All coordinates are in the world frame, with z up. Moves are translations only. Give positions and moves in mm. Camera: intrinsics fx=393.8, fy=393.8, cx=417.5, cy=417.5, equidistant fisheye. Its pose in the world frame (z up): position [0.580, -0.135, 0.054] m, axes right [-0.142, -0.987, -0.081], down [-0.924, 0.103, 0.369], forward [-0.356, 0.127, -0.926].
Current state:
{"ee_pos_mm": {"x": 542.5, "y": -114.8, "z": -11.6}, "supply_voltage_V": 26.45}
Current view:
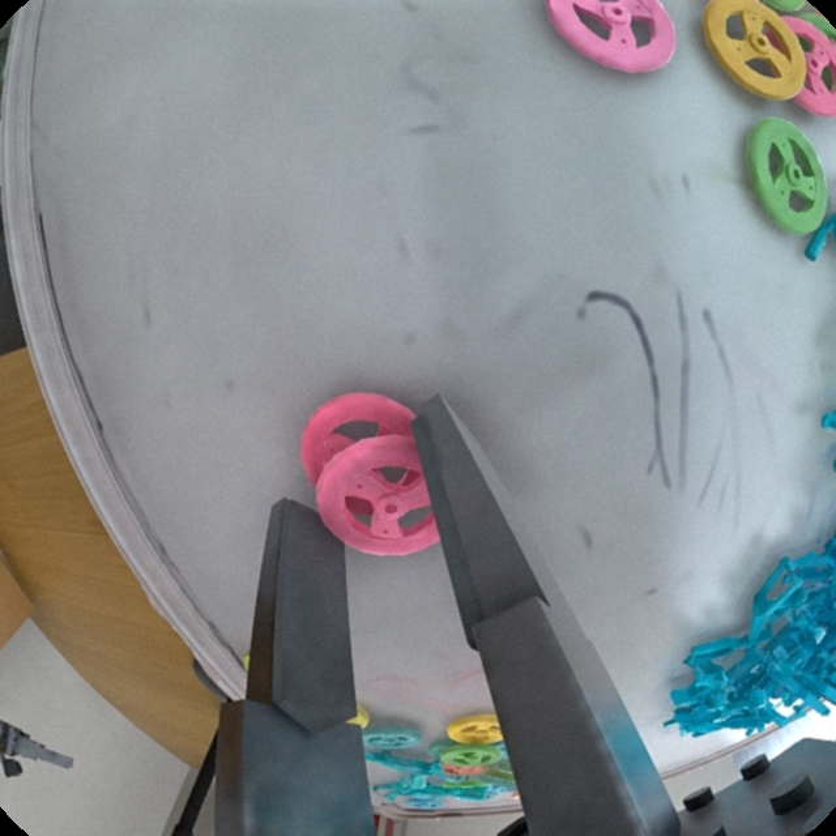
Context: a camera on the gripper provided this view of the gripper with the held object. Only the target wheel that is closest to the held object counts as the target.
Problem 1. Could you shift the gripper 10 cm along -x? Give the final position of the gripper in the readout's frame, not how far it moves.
{"x": 442.5, "y": -114.8, "z": -11.6}
